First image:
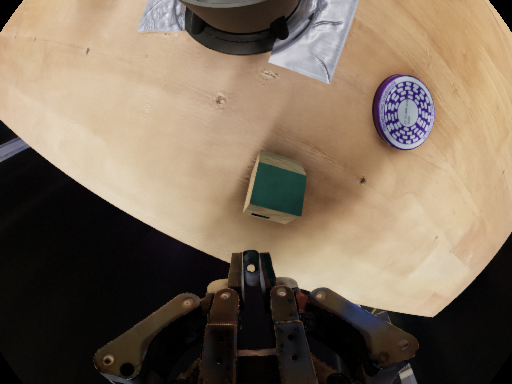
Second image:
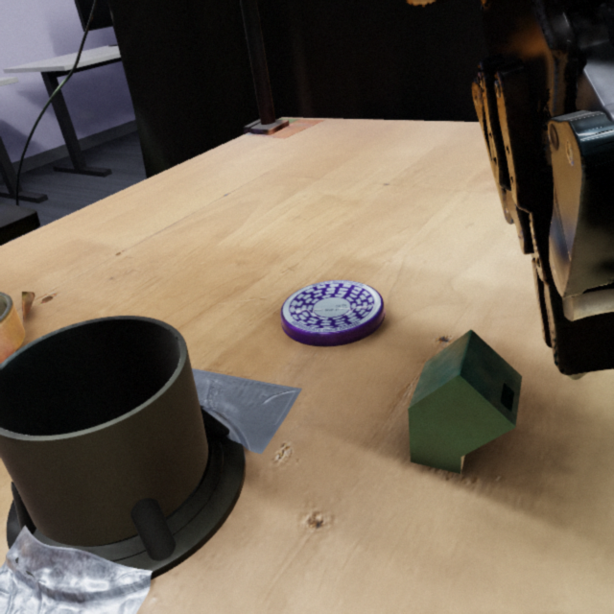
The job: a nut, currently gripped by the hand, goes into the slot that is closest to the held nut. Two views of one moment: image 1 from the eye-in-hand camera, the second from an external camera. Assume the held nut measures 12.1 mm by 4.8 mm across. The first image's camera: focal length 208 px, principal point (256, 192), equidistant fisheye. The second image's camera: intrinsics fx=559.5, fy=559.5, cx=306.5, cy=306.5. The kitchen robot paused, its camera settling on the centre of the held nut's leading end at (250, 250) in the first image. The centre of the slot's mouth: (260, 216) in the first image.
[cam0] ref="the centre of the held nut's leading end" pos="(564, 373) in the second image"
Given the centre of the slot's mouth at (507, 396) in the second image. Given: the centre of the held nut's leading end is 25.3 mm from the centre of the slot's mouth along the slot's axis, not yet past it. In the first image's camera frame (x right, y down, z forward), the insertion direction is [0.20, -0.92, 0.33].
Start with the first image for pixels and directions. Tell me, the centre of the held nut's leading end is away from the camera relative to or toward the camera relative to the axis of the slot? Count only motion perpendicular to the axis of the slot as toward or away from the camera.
away

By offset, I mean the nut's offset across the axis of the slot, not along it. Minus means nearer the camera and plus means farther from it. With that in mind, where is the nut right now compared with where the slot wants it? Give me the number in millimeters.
+2 mm

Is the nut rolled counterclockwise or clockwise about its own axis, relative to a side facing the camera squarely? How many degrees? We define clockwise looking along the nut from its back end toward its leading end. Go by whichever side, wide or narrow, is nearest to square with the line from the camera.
Can't tell exactly from this view: probably between 16° clockwise and 12° counterclockwise. I'd look again from closer, or from another side.

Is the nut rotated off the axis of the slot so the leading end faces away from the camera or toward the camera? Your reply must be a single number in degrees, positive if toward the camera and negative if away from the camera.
1

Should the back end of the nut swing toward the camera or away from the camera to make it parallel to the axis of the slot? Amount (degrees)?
1° toward

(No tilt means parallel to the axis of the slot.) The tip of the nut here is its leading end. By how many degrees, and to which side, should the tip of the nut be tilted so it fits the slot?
15° to the right

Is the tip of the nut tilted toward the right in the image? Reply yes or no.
no
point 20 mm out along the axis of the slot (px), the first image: (254, 243)
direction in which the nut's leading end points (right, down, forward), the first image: [-0.05, -0.95, 0.32]
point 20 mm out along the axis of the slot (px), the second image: (548, 372)
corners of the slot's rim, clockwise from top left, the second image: (503, 382), (514, 391), (511, 412), (500, 402)
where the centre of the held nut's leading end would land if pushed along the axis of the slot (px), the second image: (511, 404)
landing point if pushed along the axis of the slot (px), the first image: (257, 216)

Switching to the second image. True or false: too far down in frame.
True

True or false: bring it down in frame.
False

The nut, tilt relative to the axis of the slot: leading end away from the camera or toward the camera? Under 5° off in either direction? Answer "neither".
toward

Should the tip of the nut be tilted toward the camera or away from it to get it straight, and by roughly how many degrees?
Away from the camera, 12°
